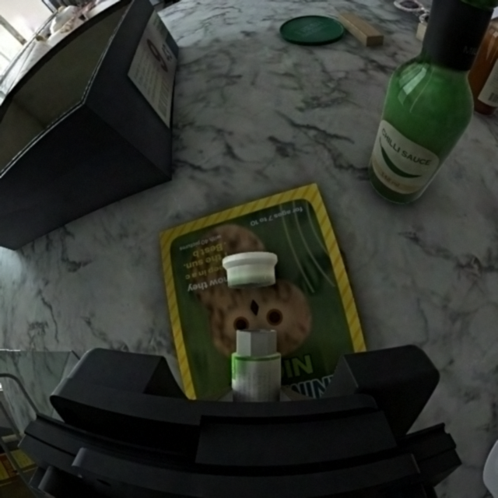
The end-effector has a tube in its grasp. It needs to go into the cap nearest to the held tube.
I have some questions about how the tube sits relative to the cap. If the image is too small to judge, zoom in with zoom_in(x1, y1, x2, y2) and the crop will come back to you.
zoom_in(150, 260, 360, 470)
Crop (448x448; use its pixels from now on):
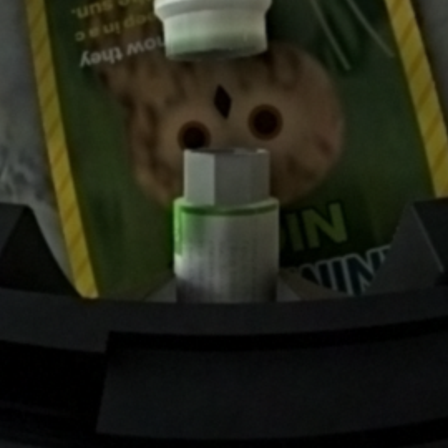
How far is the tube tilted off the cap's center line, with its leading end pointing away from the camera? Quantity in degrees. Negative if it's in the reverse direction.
0
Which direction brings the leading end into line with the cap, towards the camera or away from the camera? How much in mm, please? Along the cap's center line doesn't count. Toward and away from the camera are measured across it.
Unclear from this view: somewhere between 6.0 mm towards and 14.0 mm away. I'd look again from closer, or from another side.
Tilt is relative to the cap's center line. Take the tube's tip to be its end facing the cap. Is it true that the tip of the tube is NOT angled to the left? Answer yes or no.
yes
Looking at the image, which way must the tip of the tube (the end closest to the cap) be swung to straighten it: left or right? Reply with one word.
left
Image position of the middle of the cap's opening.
(216, 54)
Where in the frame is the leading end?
(225, 150)
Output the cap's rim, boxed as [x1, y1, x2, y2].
[172, 48, 260, 59]
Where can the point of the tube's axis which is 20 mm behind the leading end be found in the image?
(226, 221)
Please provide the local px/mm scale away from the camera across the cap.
0.4
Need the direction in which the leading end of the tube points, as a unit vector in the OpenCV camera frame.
[0.00, -0.97, 0.24]
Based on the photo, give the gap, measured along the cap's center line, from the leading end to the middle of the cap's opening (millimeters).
27.3
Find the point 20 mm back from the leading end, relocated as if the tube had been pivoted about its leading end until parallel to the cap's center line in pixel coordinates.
(231, 221)
